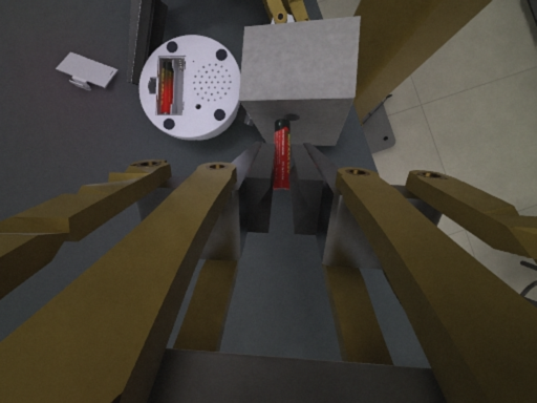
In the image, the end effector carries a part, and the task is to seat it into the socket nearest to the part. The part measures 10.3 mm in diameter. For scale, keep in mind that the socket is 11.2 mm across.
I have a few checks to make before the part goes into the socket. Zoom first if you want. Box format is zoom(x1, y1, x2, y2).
zoom(220, 80, 330, 190)
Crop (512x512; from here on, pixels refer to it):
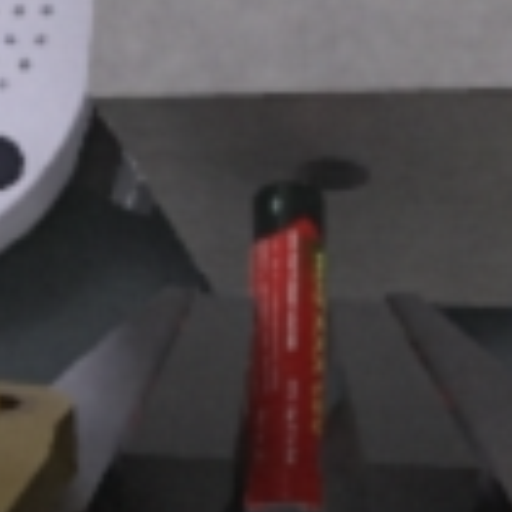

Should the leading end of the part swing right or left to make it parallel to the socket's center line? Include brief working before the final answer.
Leading end at (288, 191)
30 mm back along its center line: (285, 404)
If it were straight, that would be at (272, 407)
The difference has a component of 13.3 px right
At about 7.39 px/mm, that's 13.3 / 7.39 = 1.8 mm
Its rear end leans asin(1.8 / 30) = 3° that way, so its leading end points left
So: Right

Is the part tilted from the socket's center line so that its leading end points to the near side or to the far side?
Far side

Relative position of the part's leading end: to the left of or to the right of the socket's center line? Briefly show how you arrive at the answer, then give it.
Leading end at (288, 191), socket at (331, 175)
Gap along the axis ≈ 5.8 mm
Pushed straight in, it lands at (291, 149)
Its miss has a component of 41.8 px left
Scale that way ≈ 7.09 px/mm
Offset = 41.8 / 7.09 = 5.9 mm
So: Left

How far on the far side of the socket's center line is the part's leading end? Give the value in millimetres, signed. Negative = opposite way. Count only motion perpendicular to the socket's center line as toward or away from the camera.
-7.7

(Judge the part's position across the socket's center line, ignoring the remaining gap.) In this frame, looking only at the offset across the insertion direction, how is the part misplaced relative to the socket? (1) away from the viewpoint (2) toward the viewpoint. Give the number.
2
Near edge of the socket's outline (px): (333, 158)
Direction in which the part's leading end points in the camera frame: [0.02, -0.99, 0.11]
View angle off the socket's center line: 67 degrees
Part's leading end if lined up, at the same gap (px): (328, 215)
